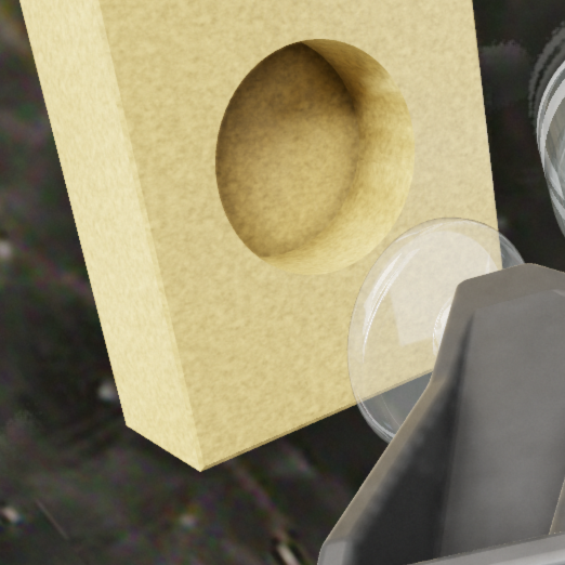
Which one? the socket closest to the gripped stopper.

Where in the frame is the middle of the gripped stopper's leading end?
(434, 335)
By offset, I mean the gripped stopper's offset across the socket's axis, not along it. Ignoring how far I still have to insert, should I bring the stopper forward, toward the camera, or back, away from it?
I should bring it forward.
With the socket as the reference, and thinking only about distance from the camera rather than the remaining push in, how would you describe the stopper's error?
Further from the camera than the target
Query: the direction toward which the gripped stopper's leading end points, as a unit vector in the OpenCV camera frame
[-0.72, -0.17, 0.67]
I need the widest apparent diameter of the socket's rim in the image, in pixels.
236
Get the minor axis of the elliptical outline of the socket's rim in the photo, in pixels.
197
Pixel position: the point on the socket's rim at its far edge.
(409, 189)
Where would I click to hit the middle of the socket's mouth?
(320, 159)
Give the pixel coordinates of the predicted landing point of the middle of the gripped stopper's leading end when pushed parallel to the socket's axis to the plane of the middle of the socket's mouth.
(331, 298)
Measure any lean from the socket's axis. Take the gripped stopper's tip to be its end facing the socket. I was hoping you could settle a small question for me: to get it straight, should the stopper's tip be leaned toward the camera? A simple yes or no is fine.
No
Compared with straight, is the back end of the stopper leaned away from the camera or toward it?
Away from the camera
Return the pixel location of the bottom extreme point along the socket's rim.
(289, 272)
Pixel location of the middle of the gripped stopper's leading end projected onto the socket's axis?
(427, 182)
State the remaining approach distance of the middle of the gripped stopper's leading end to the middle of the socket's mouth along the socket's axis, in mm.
29.7 mm
